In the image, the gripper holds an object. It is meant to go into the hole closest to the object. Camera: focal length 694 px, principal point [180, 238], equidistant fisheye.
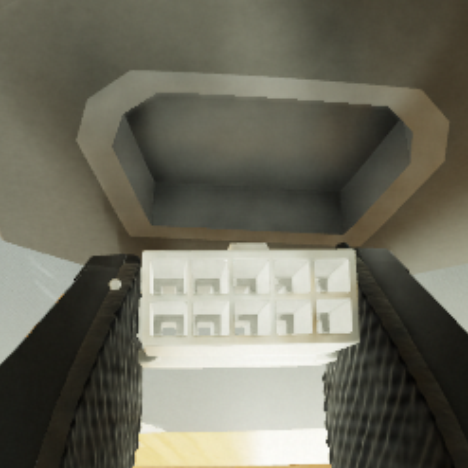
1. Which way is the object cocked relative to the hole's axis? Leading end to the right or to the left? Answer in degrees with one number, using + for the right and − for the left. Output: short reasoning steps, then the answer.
Leading end at [239, 262]
10 mm back along its center line: [240, 346]
If it were straight, that would be at [238, 341]
The difference has a component of 1.9 px to the right
At about 8.72 px/mm, that's 1.9 / 8.72 = 0.2 mm
Its back end leans asin(0.2 / 10) = 1° that way, so its leading end points to the left
Final answer: -1

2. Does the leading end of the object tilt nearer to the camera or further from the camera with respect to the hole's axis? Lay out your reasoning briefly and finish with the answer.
If it were straight, the object would be seen about 63° from end-on
It's seen about 78° from end-on
Its back end leans 78 - 63 = 15° further from the camera, so its leading end points nearer to the camera
Final answer: nearer

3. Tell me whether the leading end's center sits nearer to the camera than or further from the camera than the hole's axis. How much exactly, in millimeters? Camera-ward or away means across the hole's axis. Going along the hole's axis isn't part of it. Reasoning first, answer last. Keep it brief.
Leading end at [239, 262], hole at [260, 173]
Gap along the axis ≈ 8.8 mm
Pushed straight in, it lands at [239, 200]
Its miss has a component of 26.7 px further from the camera
Scale that way ≈ 4.54 px/mm
Offset = 26.7 / 4.54 = 5.9 mm
Final answer: 5.9 mm further
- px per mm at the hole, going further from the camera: 4.8
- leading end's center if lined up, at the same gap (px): [262, 238]
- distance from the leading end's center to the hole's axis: 6.5 mm
